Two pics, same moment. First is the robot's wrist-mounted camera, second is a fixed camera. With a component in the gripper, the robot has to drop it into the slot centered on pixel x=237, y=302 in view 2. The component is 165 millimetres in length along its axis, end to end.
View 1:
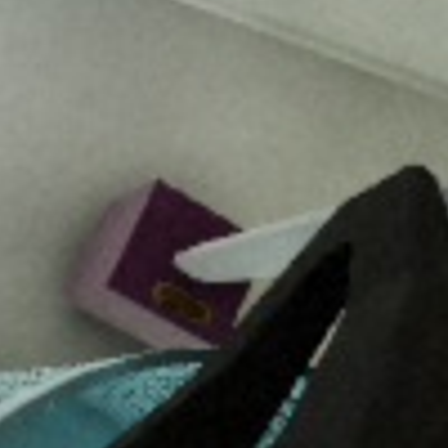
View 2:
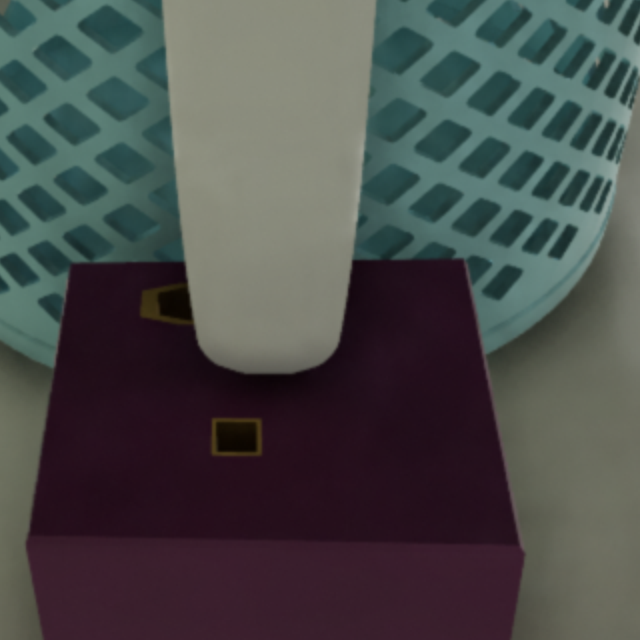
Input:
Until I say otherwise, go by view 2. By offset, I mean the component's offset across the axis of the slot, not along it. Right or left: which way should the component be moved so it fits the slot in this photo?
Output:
left

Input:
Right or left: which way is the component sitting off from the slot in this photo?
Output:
right

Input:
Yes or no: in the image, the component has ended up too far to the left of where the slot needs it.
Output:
No

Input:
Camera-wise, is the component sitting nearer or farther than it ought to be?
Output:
nearer

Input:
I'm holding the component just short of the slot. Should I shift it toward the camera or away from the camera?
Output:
I should shift it away from the camera.

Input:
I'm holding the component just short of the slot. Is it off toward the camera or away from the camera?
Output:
It's off toward the camera.
